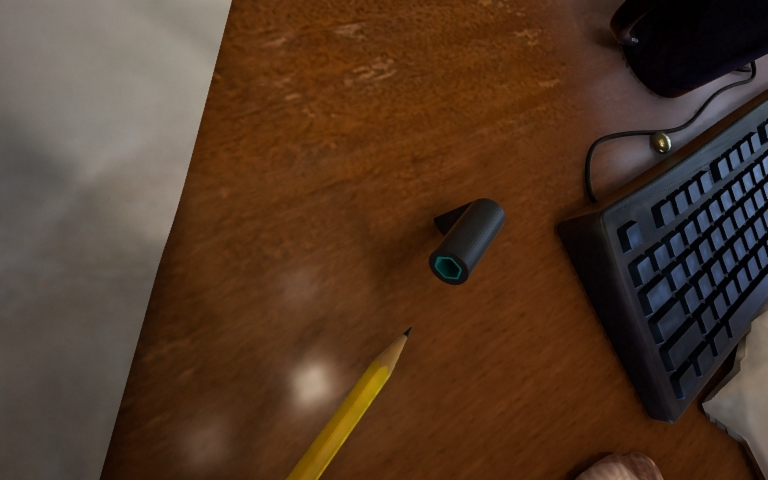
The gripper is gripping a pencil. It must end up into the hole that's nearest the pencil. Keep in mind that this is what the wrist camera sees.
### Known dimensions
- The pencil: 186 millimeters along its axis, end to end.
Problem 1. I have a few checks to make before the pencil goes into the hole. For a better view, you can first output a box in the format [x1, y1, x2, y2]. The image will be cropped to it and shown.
[320, 200, 510, 390]
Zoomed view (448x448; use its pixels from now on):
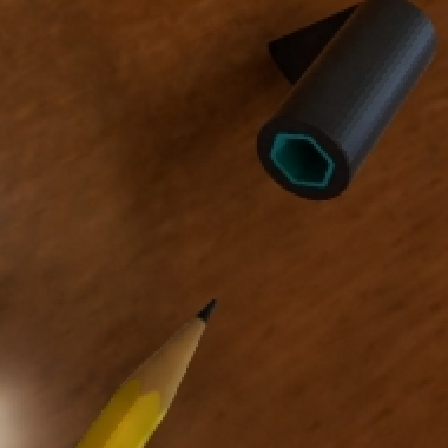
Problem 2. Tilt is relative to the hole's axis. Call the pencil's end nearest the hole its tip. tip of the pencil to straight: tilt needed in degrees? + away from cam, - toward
+10°
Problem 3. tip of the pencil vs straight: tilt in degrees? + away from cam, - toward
-10°
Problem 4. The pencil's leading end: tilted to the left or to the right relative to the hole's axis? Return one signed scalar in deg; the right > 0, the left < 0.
0
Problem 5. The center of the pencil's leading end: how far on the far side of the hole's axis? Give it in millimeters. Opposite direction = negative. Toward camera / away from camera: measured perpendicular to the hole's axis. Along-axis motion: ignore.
+4.8
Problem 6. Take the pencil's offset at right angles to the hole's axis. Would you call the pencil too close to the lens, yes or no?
No
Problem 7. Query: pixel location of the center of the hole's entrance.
(301, 160)
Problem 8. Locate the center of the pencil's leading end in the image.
(215, 299)
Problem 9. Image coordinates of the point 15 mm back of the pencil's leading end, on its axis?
(159, 377)
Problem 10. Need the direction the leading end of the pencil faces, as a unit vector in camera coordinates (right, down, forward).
[0.57, -0.65, 0.50]
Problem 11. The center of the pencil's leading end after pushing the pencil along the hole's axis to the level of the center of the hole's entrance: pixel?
(299, 182)
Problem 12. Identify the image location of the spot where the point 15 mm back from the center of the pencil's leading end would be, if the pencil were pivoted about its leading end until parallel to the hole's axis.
(163, 371)
